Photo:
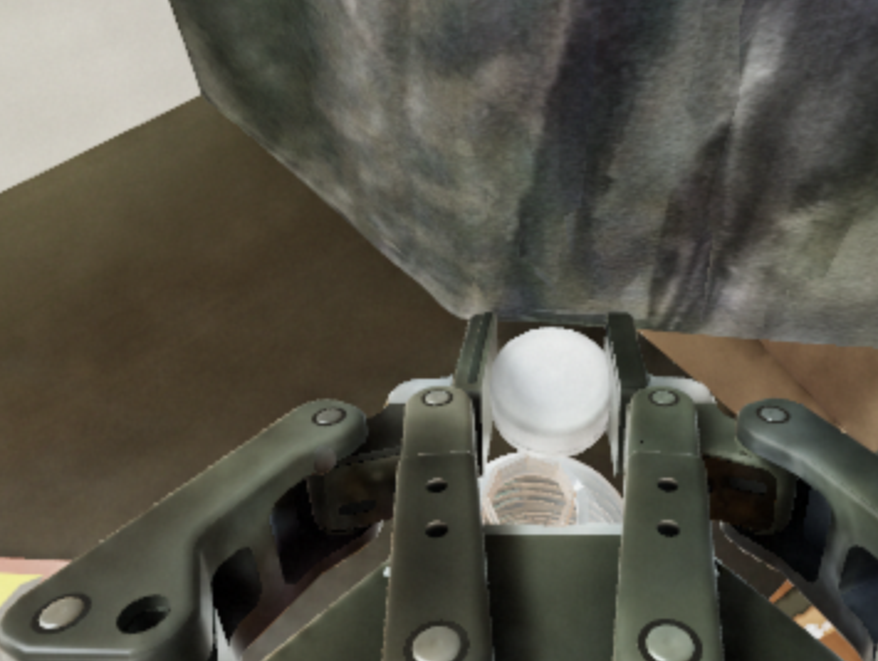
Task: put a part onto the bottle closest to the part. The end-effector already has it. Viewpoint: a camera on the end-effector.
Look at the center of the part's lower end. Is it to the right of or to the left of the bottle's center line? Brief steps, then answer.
Lower end at [551, 403], bottle at [528, 493]
Gap along the axis ≈ 18.9 mm
Pushed straight on, it lands at [551, 437]
Its miss has a component of 26.2 px to the right
Scale that way ≈ 3.93 px/mm
Offset = 26.2 / 3.93 = 6.7 mm
=> right

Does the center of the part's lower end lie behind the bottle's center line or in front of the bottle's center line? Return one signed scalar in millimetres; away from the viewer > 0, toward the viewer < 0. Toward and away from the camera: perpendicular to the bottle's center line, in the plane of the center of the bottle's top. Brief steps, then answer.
Lower end at [551, 403], bottle at [528, 493]
Gap along the axis ≈ 18.9 mm
Pushed straight on, it lands at [551, 437]
Its miss has a component of 54.8 px away from the viewer
Scale that way ≈ 3.65 px/mm
Offset = 54.8 / 3.65 = 15.0 mm
=> 15.0

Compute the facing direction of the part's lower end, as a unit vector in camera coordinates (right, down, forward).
[-0.01, 0.53, 0.85]

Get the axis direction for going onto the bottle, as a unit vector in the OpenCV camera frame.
[0.01, 0.52, 0.85]

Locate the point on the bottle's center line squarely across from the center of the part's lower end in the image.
[525, 463]

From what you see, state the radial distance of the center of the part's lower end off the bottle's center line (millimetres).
16.4
